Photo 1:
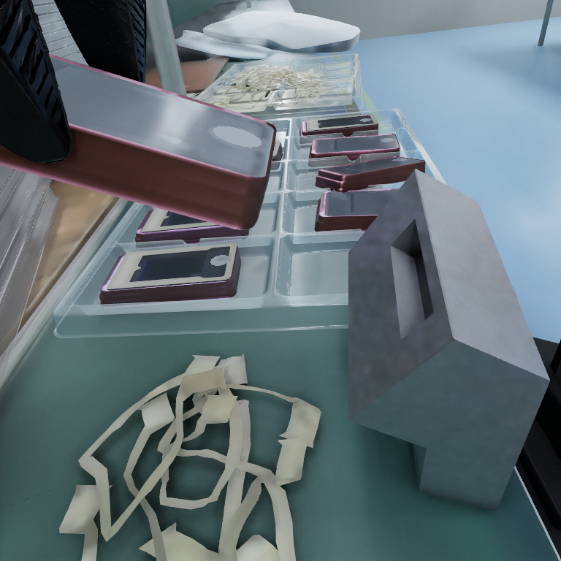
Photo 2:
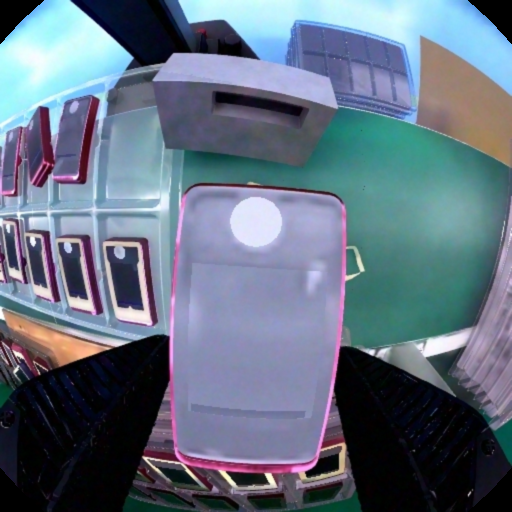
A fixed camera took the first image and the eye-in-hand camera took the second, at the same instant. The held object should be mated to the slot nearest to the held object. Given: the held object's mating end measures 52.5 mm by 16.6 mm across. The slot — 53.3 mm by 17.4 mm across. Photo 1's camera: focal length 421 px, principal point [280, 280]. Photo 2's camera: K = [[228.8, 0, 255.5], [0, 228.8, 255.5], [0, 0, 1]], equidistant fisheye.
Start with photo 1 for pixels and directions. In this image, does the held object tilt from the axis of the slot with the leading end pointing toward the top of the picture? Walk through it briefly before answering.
Leading end at [268, 173]
50 mm back along its center line: [110, 127]
If it were straight, that would be at [114, 99]
The difference has a component of 26.9 px toward the bottom of the picture
At about 3.41 px/mm, that's 26.9 / 3.41 = 7.9 mm
Its back end leans asin(7.9 / 50) = 9° that way, so its leading end points toward the top of the picture
Answer: yes
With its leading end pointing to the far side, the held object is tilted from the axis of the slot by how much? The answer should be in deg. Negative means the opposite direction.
-3
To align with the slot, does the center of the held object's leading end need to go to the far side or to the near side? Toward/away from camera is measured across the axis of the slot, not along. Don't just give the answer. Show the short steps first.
Photo 1: leading end at [268, 173], slot at [408, 274]
Photo 2: leading end at [264, 194], slot at [259, 109]
Let g be the gap along the axis, d the offset away from photo 1's camera, and s the offset downward in photo 1
s ≈ -10.7 mm
In photo 1 it looks 53.0 mm out along the axis: 0.88 g + 0.47 d + 0.02 s = 53.0
In photo 2 it looks 5.0 mm across the axis (right is positive): -0.89 d + 0.45 s = 5.0
Solving: g = 66.4 mm, d = -11.0 mm
Answer: far side
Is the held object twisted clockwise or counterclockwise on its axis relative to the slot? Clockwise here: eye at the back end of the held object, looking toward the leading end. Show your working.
Across its leading end, its midline runs from [261, 196] to [275, 149]
Matched to the slot, that would run from [261, 194] to [274, 150]
So it's rolled about 9° counterclockwise
Answer: counterclockwise
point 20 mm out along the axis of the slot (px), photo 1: [364, 253]
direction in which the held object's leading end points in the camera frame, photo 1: [0.96, 0.25, 0.13]
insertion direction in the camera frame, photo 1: [0.90, 0.38, 0.22]
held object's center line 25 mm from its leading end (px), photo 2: [259, 267]
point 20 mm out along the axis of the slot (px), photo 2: [256, 132]
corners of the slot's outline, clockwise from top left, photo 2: [212, 90], [310, 108], [300, 129], [211, 114]
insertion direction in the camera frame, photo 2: [0.07, -0.96, 0.28]
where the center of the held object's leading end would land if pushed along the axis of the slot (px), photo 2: [271, 89]
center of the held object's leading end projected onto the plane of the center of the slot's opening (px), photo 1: [436, 254]
